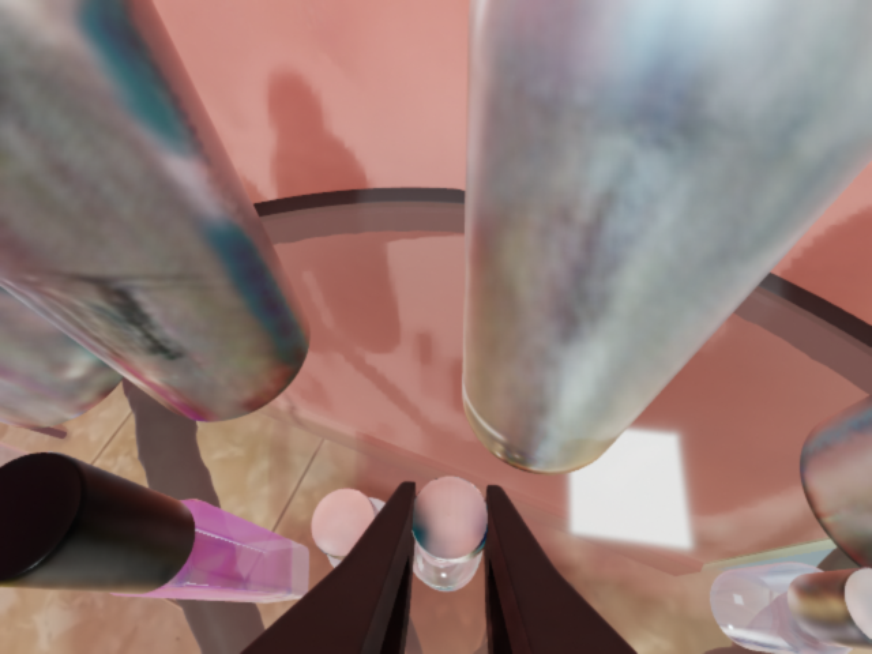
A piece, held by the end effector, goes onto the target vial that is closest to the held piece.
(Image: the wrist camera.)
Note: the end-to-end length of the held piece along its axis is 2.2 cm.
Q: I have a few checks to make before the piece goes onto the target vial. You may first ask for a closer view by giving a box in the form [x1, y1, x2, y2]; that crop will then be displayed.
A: [370, 470, 510, 610]
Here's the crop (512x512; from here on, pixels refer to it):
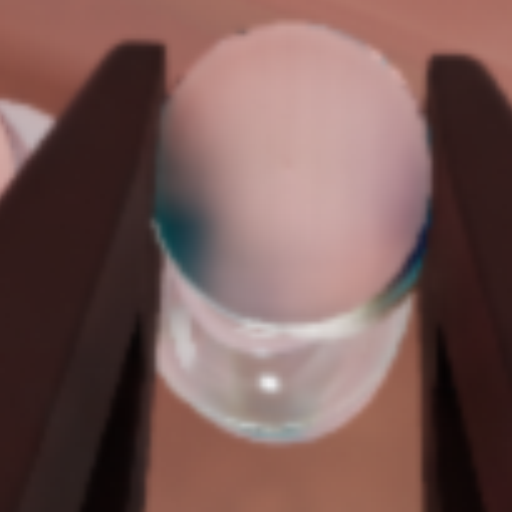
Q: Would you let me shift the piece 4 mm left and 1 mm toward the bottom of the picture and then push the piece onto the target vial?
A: Not yet. Swing the piece's top 4° right and 3° toward the top of the picture, pivoting on its leading end. Then make that move, and guide it straight on.
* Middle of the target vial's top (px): (263, 242)
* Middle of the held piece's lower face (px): (317, 205)
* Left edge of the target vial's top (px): (178, 243)
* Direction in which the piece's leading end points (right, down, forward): [0.11, 0.46, 0.88]
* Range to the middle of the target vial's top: 13.9 cm
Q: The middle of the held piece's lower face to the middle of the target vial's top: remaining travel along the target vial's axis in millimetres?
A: Can't tell exactly when looking along the axis: about 1 to 16 mm. A side view would help.
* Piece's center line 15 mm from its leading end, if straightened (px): (316, 168)
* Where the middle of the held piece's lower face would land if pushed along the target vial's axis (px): (317, 226)
